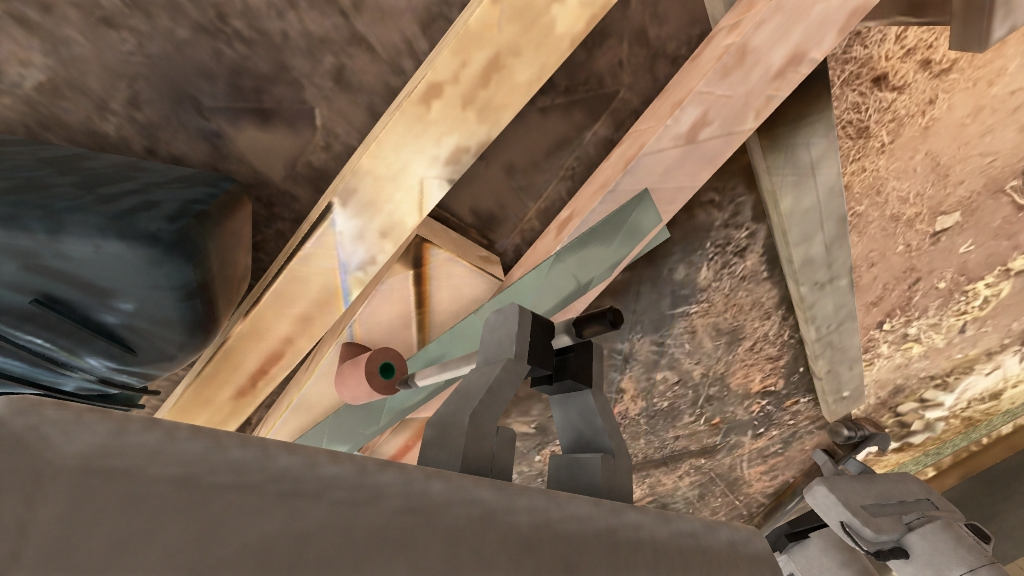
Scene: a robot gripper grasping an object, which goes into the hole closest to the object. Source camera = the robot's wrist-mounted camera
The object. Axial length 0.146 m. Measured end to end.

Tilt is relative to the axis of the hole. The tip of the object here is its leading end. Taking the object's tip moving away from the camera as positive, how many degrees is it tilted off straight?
10°
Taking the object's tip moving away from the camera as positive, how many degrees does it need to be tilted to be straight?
-10°
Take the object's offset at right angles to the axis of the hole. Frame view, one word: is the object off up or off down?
down
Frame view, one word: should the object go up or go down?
up
